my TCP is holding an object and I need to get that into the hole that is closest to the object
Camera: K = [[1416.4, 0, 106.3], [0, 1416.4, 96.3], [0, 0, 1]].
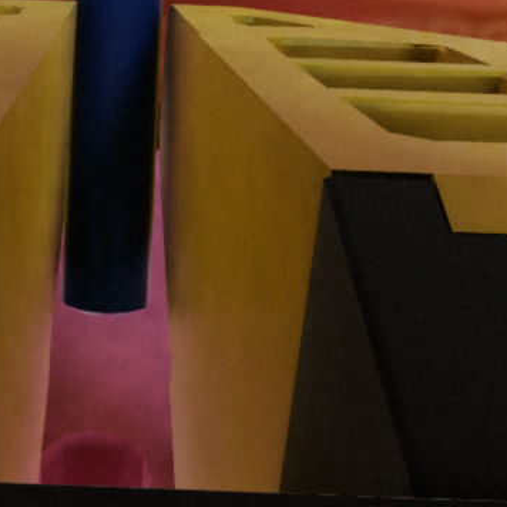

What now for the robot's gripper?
Swing the object's rear end 33° to the near side, pivoting on its leading end. Then slide it straight in.

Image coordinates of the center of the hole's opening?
[92, 478]

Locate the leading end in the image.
[105, 307]

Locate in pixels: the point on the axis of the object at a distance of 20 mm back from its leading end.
[115, 56]

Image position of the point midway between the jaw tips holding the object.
[114, 69]

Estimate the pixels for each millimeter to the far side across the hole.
9.4

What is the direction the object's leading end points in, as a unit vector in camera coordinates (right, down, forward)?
[-0.04, 0.99, 0.11]

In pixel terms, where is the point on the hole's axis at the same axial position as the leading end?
[99, 304]

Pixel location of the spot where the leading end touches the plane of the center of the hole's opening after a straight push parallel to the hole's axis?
[97, 480]
